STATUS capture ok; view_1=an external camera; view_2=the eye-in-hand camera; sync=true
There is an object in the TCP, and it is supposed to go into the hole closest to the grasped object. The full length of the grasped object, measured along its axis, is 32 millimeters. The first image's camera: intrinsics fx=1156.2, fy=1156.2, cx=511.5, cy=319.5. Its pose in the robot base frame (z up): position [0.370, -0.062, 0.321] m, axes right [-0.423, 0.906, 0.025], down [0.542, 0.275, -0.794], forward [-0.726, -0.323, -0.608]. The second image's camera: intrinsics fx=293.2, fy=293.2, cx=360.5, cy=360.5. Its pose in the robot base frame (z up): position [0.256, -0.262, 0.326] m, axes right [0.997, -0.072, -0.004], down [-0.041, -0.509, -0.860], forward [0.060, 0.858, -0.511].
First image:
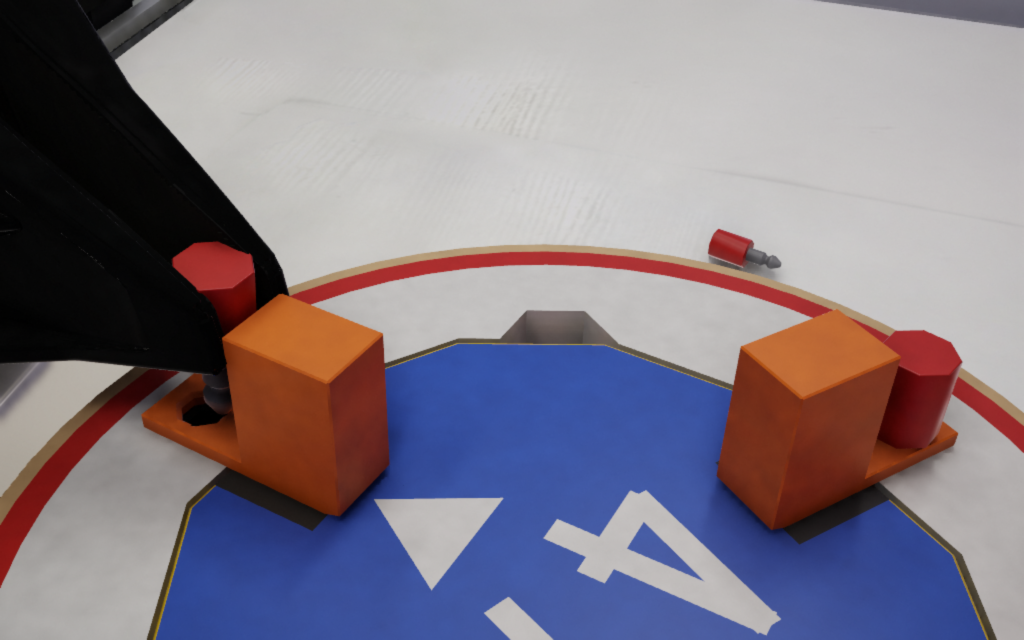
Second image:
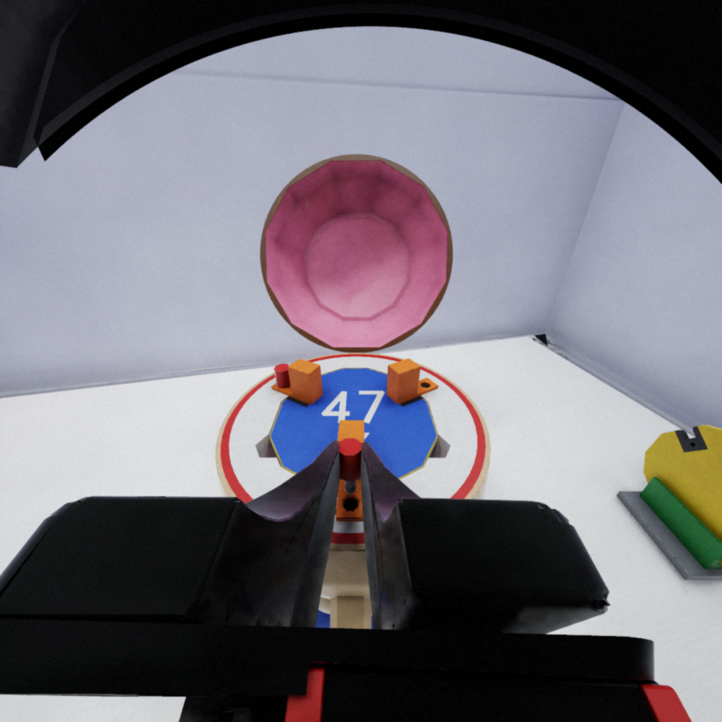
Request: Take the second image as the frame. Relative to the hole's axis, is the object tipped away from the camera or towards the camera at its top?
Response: away
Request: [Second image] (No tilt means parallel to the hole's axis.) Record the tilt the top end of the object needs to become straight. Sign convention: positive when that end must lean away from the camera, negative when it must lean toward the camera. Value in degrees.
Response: -6°
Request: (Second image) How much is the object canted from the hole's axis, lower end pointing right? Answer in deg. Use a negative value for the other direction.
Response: -1
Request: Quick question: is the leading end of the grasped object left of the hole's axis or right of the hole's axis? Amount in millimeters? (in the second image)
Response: 0.4 mm right
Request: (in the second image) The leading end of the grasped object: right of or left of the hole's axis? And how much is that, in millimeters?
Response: 0.4 mm right
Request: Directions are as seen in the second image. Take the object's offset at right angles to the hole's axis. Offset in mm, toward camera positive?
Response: -4.5 mm
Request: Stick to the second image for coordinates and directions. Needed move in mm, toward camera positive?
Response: 4.5 mm
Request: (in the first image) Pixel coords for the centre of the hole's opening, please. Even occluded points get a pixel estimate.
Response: (204, 407)
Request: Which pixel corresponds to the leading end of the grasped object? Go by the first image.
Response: (223, 410)
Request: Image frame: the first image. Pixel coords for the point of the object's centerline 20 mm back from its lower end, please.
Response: (217, 321)
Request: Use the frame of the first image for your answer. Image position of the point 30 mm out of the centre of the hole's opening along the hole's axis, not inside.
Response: (177, 263)
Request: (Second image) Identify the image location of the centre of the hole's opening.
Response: (350, 503)
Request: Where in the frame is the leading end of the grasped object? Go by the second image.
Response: (350, 493)
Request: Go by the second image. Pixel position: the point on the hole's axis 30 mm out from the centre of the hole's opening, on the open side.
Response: (348, 463)
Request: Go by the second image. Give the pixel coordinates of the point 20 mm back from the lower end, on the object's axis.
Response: (350, 464)
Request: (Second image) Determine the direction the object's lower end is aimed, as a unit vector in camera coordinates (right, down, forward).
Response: [0.00, 0.91, 0.42]
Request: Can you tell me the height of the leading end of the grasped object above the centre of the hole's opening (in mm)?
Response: 1.4
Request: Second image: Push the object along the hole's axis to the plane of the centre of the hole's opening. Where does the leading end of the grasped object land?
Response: (350, 495)
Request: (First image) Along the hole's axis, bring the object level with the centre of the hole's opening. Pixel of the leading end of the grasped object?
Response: (224, 416)
